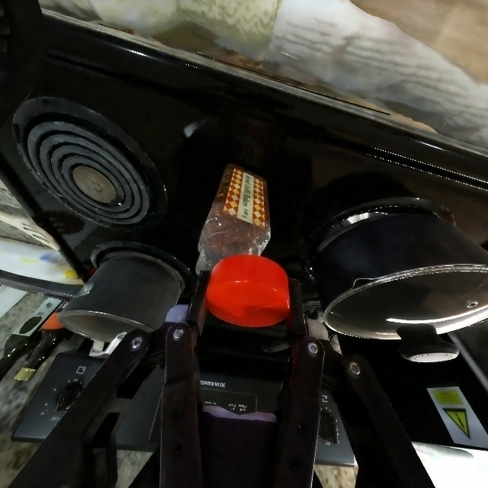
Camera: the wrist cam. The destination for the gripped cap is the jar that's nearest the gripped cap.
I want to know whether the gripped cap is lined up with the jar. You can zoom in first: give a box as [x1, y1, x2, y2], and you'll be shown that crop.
[140, 180, 330, 370]
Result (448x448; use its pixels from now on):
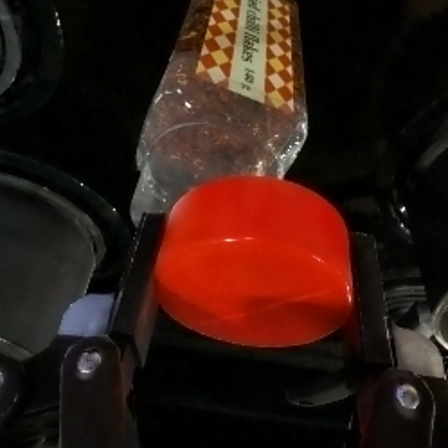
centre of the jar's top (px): (204, 223)
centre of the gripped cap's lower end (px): (256, 238)
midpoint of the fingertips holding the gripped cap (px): (255, 230)
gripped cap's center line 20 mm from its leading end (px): (250, 297)
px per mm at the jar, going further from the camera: 1.7
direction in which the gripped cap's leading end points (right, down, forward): [0.10, -0.65, 0.75]
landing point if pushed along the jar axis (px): (257, 219)
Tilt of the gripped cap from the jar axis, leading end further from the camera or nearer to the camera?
further
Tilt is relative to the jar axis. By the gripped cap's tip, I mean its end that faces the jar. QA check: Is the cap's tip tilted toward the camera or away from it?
The tip is tilted 4° away from the camera.
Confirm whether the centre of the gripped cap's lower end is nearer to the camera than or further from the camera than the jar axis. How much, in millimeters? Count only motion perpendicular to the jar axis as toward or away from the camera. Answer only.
nearer, 6 mm
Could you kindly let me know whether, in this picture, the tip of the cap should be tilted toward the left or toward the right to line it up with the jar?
The tip should be tilted toward the left.
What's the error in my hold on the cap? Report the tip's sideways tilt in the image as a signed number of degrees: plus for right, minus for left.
2°
